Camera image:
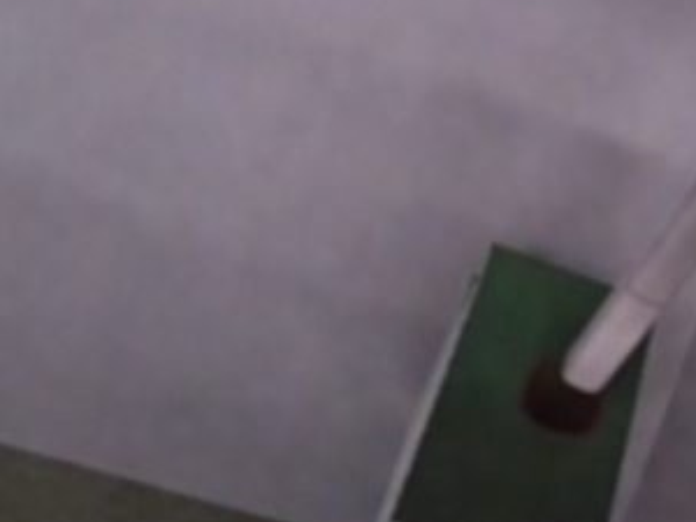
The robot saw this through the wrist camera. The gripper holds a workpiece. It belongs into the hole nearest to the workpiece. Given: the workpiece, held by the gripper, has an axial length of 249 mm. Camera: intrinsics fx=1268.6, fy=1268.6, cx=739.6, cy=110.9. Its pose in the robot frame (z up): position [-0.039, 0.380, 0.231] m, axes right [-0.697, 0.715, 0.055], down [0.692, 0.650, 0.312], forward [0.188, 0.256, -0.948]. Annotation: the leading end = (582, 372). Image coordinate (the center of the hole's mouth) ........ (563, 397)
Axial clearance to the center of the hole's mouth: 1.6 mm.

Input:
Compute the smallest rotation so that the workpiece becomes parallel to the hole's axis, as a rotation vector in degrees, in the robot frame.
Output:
[3, -2, 4]
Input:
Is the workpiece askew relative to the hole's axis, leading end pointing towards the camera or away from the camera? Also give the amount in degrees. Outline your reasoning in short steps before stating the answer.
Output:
Leading end at (582, 372)
30 mm back along its center line: (661, 269)
If it were straight, that would be at (647, 256)
The difference has a component of 3.8 px towards the camera
At about 5.24 px/mm, that's 3.8 / 5.24 = 0.7 mm
Its tail end leans asin(0.7 / 30) = 1° that way, so its leading end points away from the camera
Answer: away, 1°
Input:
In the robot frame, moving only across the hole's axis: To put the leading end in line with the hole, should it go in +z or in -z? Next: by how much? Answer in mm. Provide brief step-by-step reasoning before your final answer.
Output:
Move right ≈ -0.7 mm, along [-0.27, 0.94, 0.19]
Move away from the camera ≈ -4.8 mm, along [-0.45, 0.05, -0.89]
z: -0.7 × 0.19 + -4.8 × -0.89 = 4.1 mm
Answer: +z, 4.1 mm
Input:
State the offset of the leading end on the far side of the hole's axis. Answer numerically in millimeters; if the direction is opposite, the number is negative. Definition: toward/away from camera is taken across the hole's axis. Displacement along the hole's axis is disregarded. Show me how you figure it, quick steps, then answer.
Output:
Leading end at (582, 372), hole at (563, 397)
Gap along the axis ≈ 1.6 mm
Pushed straight in, it lands at (579, 377)
Its miss has a component of 25.6 px away from the camera
Scale that way ≈ 5.34 px/mm
Offset = 25.6 / 5.34 = 4.8 mm
Answer: 4.8
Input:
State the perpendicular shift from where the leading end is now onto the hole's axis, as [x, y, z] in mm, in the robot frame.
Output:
[2.4, -0.9, 4.1]
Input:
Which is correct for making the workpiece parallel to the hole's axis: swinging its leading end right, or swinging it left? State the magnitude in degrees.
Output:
right, 5°
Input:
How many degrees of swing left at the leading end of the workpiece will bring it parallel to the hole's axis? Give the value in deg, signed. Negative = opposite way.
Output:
-5
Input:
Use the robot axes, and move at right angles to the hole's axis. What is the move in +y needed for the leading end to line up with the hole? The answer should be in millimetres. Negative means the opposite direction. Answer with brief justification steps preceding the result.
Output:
Move right ≈ -0.7 mm, along [-0.27, 0.94, 0.19]
Move away from the camera ≈ -4.8 mm, along [-0.45, 0.05, -0.89]
y: -0.7 × 0.94 + -4.8 × 0.05 = -0.9 mm
Answer: -0.9
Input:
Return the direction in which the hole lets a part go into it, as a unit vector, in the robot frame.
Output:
[0.85, 0.33, -0.41]
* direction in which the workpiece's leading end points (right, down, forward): [-0.45, 0.62, 0.65]
